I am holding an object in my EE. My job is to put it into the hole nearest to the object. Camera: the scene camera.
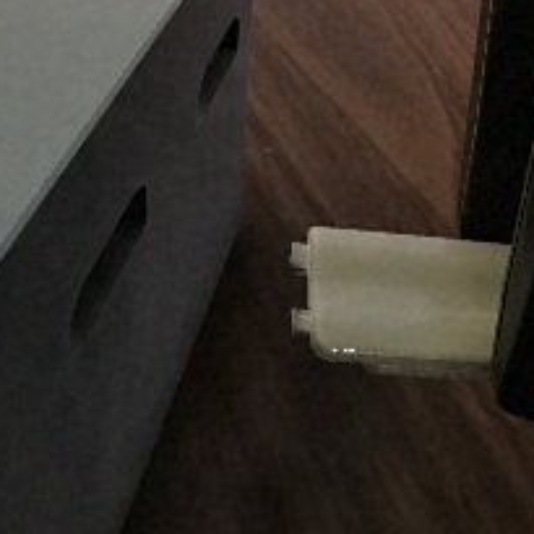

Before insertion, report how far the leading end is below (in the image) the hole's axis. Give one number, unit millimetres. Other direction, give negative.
-0.2
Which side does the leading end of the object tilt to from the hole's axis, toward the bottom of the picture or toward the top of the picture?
down
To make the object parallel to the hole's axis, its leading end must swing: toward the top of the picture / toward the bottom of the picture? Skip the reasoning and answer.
up
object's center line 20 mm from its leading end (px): (476, 303)
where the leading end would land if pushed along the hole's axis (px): (113, 259)
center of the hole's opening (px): (112, 260)
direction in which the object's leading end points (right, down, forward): [-0.99, -0.07, -0.13]
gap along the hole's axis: 19.1 mm
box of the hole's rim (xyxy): [71, 186, 146, 353]
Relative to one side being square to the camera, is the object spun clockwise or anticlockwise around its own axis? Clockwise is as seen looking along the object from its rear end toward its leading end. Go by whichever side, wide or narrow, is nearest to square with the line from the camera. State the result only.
anticlockwise
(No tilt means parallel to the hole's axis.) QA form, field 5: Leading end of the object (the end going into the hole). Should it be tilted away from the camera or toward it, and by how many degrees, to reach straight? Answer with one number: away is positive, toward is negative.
8°
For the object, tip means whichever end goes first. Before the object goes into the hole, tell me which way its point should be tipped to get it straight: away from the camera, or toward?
Away
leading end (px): (291, 288)
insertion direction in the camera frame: [-0.99, -0.16, 0.01]
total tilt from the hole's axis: 9°
